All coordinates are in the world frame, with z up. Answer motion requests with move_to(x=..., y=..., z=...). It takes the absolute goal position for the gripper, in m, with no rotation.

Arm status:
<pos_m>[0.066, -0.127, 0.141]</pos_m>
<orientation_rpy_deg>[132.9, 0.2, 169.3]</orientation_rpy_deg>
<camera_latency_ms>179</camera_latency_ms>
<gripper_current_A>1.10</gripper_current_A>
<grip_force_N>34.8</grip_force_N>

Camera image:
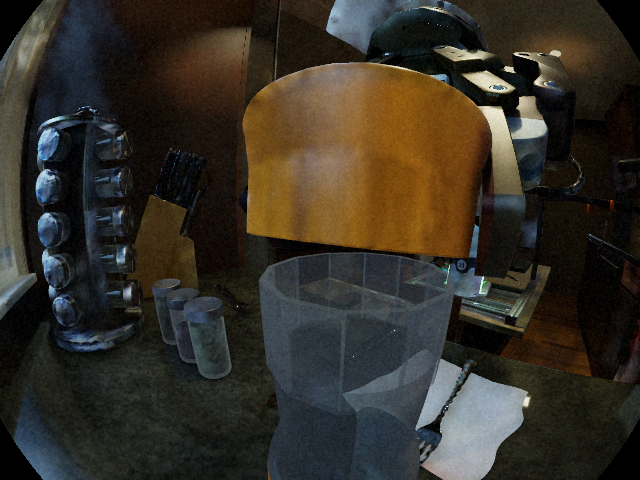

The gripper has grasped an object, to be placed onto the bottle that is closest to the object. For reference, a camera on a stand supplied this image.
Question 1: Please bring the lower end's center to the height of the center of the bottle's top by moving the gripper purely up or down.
move_to(x=0.066, y=-0.127, z=0.135)
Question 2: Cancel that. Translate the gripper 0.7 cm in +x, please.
move_to(x=0.073, y=-0.127, z=0.141)
